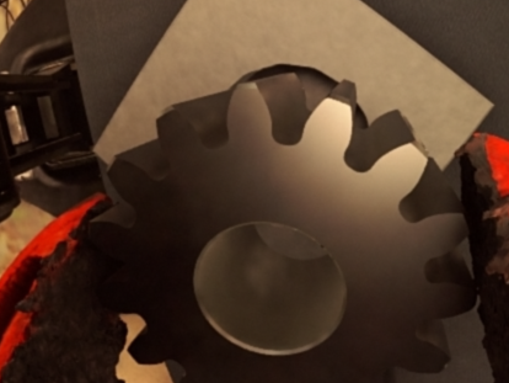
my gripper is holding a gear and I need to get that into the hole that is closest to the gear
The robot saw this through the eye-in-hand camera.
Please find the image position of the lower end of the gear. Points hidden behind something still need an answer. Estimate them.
(301, 213)
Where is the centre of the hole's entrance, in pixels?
(286, 148)
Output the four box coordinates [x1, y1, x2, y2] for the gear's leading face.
[172, 73, 442, 329]
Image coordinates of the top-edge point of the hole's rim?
(286, 63)
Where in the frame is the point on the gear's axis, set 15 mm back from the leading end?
(284, 253)
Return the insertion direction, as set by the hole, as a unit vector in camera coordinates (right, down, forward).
[0.15, -0.07, 0.99]
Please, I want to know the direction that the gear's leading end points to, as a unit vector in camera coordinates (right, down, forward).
[0.15, -0.05, 0.99]
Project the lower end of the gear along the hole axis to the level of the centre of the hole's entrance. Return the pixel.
(330, 138)
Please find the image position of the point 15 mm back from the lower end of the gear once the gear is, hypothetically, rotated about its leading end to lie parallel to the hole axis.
(284, 255)
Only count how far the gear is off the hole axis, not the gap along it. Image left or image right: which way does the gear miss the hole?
Image right
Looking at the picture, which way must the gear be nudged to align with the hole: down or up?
Down
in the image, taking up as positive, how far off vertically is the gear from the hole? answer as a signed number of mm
+3.4 mm
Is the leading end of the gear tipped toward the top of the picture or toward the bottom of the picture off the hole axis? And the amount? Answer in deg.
1 deg down
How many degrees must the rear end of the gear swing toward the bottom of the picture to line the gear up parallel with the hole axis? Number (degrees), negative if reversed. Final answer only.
1
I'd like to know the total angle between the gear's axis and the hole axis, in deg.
1
